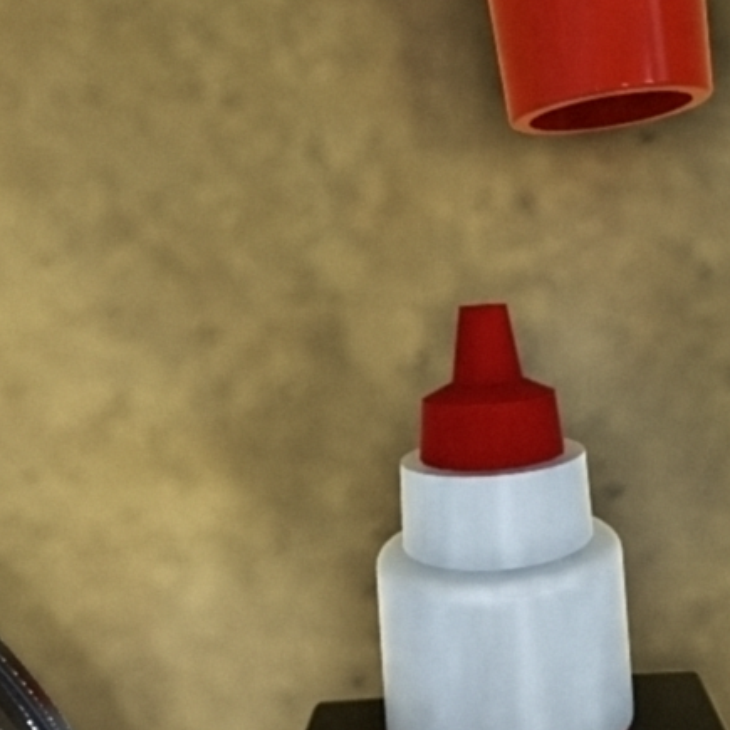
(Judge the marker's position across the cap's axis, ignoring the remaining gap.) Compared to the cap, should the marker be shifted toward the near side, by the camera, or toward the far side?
Toward the far side, 12.7 mm.
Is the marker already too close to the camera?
Yes
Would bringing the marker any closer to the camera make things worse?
Yes
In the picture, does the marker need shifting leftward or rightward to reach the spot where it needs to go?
It needs shifting rightward.
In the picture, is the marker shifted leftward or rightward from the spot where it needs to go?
It's shifted leftward.
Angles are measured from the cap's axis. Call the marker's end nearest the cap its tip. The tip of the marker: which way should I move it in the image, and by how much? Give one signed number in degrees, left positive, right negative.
4°
